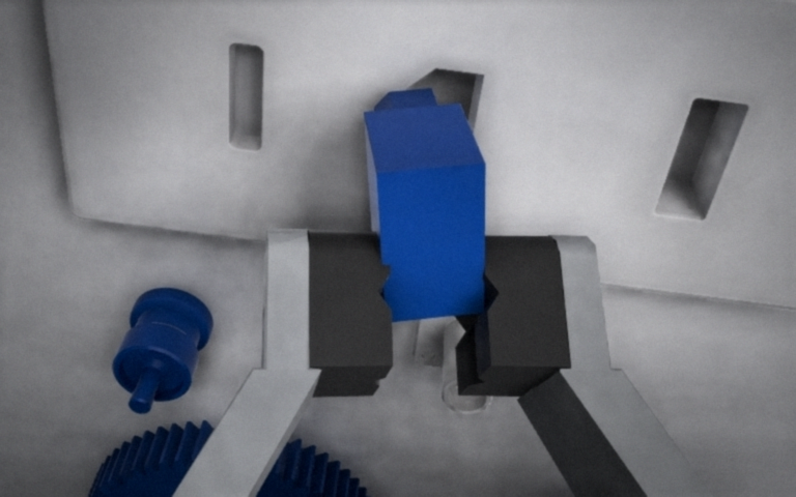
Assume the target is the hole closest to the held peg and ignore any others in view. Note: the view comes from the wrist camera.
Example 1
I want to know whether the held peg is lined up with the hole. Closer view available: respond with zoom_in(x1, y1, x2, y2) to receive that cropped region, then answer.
zoom_in(250, 20, 550, 320)
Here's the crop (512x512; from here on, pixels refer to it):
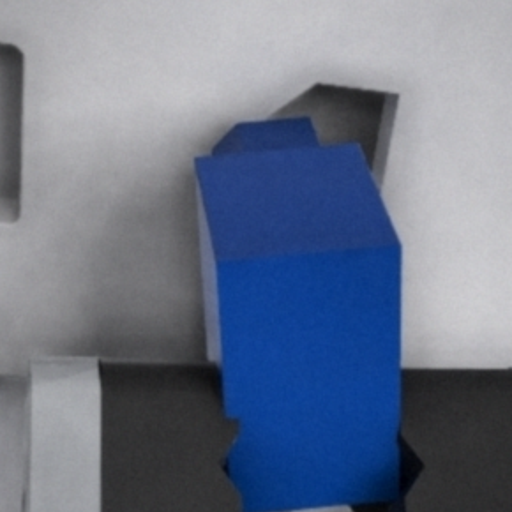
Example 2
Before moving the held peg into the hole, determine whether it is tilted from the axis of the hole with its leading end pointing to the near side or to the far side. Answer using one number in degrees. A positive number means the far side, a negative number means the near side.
5
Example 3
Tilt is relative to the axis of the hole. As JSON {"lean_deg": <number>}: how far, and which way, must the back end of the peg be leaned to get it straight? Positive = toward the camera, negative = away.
{"lean_deg": -5}
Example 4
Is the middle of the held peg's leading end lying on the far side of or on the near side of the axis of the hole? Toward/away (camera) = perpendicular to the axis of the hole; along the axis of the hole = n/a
far side
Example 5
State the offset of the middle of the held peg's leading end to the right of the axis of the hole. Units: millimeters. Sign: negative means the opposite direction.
-4
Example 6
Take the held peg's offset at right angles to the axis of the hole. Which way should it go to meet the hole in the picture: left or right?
Right
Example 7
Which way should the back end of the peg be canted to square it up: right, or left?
It should be canted left.
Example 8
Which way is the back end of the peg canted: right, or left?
It's canted right.
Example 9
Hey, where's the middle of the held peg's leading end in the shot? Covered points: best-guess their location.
(264, 213)
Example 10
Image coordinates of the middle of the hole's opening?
(319, 188)
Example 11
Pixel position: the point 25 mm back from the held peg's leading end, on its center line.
(309, 376)
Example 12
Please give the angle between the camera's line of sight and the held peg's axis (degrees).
28 degrees
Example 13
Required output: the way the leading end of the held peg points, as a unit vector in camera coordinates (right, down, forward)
[-0.12, -0.54, 0.83]
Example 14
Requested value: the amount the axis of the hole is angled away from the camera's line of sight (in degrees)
30 degrees
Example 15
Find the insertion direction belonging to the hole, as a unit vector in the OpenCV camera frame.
[0.07, -0.61, 0.79]
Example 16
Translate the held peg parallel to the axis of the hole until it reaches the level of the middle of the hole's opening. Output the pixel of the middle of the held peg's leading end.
(265, 200)
